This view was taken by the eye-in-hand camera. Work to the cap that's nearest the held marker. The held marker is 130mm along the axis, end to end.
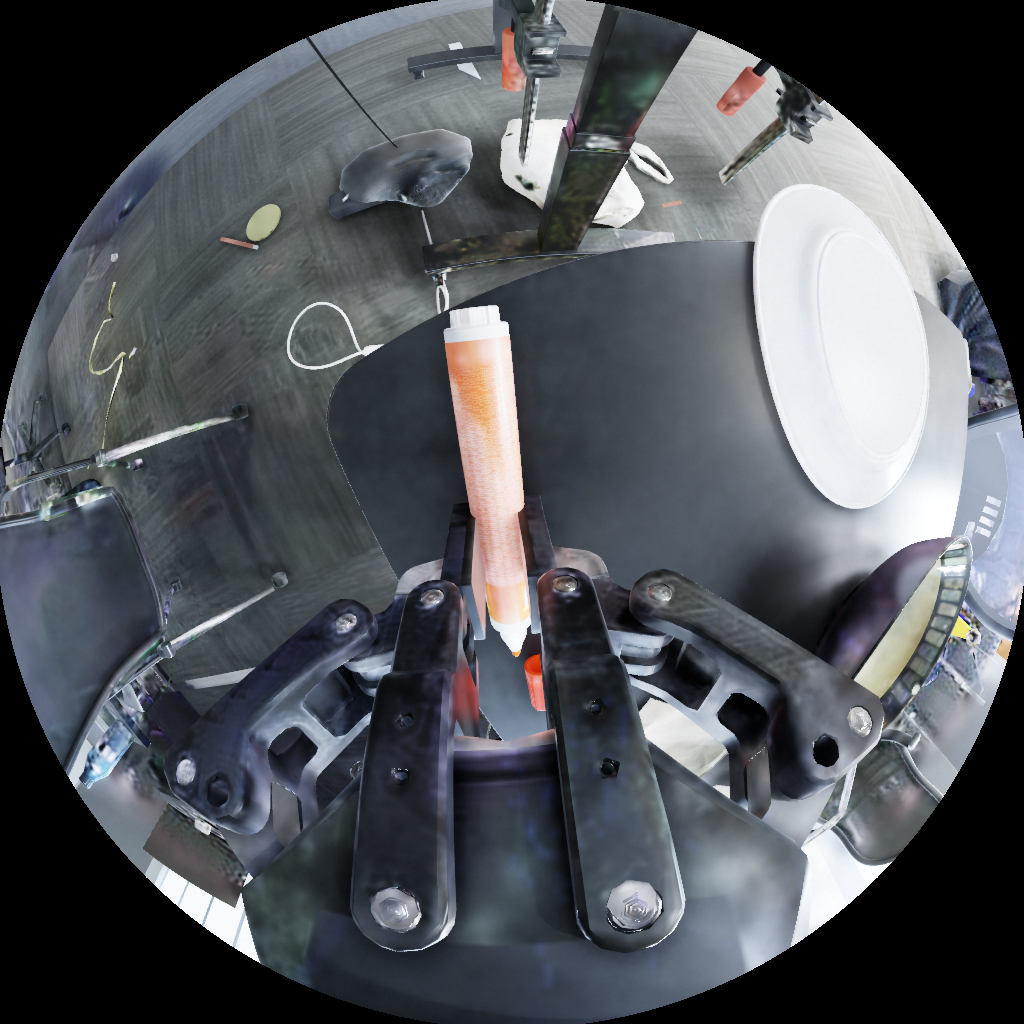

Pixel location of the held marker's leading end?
(516, 656)

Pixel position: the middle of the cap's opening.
(540, 664)

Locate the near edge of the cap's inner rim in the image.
(541, 672)

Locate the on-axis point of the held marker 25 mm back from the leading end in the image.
(511, 618)

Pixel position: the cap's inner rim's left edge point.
(527, 665)

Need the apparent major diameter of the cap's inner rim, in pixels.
25

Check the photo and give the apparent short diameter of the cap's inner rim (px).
16

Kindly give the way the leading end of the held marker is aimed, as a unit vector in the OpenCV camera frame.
[0.09, 0.85, 0.53]

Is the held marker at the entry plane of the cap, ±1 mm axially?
No

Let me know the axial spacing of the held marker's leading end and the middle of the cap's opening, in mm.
9.5

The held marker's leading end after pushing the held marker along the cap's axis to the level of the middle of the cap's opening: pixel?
(518, 671)

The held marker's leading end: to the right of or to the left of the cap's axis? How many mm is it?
9.7 mm left

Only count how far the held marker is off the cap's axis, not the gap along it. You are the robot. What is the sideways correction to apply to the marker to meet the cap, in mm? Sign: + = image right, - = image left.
+9.7 mm

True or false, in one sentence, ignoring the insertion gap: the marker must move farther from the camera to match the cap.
True, it must move farther from the camera.

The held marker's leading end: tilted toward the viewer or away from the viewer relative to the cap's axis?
Away

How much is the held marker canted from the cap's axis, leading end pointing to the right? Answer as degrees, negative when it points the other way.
0

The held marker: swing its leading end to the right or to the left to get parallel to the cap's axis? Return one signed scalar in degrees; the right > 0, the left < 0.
0

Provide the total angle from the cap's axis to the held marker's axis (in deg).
14
